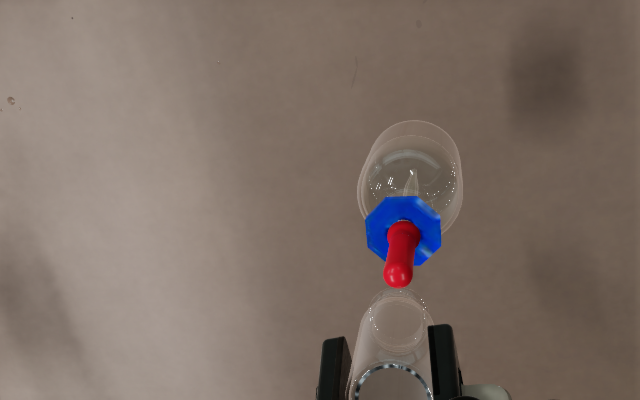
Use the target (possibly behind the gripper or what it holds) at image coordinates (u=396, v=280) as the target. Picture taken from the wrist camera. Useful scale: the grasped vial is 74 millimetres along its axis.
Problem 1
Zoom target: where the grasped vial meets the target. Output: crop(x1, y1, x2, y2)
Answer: crop(310, 250, 460, 400)
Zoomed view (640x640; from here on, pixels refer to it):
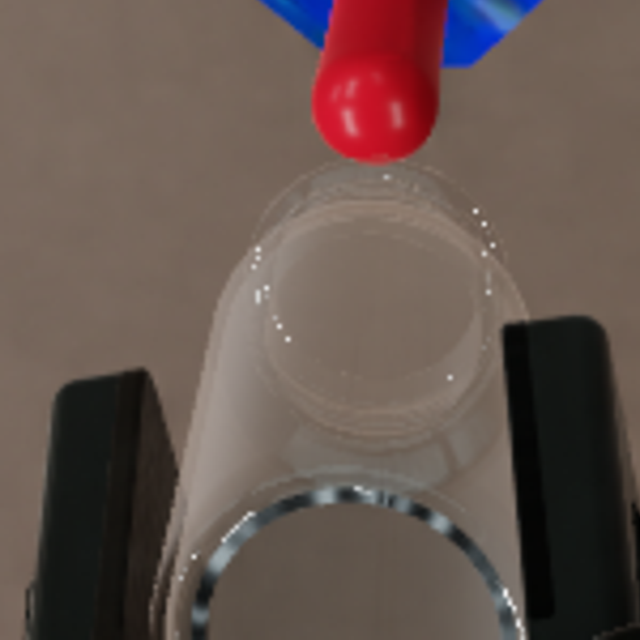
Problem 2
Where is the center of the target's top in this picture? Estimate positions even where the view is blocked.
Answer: (371, 128)
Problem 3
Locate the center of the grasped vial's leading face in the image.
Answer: (376, 279)
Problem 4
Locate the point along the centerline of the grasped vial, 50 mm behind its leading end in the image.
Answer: (361, 511)
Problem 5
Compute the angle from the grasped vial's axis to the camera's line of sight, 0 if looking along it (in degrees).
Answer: 20°
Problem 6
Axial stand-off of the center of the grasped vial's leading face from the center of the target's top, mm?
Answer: 30 mm
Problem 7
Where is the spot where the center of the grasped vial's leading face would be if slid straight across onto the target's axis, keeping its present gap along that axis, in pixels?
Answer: (344, 294)
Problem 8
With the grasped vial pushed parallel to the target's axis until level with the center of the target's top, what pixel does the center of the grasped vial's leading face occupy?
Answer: (400, 113)
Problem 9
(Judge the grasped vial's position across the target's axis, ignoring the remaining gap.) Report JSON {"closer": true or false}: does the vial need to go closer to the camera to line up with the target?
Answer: {"closer": false}
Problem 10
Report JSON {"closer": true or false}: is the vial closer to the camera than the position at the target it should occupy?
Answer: {"closer": true}
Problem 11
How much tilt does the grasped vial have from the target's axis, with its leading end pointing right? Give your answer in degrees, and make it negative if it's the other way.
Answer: -1
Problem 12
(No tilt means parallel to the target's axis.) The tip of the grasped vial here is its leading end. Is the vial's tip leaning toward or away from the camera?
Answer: It's leaning away from the camera.
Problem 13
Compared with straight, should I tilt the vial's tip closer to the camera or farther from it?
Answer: Closer to the camera.
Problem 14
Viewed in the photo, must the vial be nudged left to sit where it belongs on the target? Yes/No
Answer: Yes
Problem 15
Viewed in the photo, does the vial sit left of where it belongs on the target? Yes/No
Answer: No
